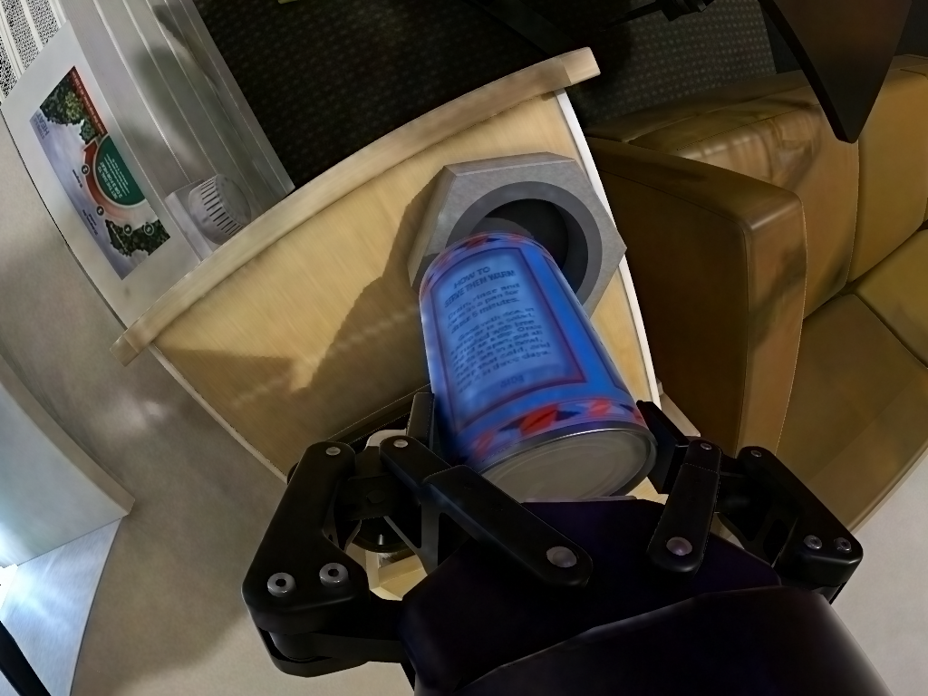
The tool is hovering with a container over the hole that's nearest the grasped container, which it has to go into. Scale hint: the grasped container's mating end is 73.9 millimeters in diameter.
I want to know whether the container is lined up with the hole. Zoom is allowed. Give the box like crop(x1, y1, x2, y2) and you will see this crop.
crop(280, 100, 730, 550)
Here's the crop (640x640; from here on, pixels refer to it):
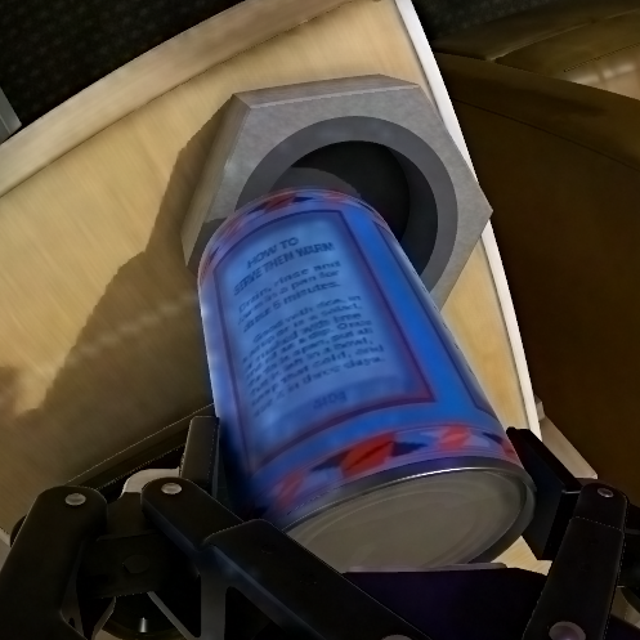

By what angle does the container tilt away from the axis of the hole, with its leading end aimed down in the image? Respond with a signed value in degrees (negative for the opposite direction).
-13

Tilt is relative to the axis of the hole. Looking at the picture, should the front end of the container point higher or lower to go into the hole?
lower

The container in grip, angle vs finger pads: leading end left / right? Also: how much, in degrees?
Left, 11°

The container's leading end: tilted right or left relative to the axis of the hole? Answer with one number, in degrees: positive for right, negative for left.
+1

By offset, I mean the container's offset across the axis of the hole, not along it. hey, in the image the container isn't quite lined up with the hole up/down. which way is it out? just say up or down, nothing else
down
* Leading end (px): x=298, y=274
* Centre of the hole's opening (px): x=350, y=235
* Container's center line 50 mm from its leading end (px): x=333, y=372
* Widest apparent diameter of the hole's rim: 191 px
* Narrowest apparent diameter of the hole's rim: 170 px
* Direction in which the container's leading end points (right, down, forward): [-0.17, -0.69, 0.70]
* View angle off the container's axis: 39°
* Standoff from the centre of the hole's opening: 24.8 mm
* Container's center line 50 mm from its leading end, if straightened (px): x=339, y=343
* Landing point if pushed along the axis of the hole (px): x=283, y=249
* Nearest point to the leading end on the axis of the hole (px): x=371, y=258
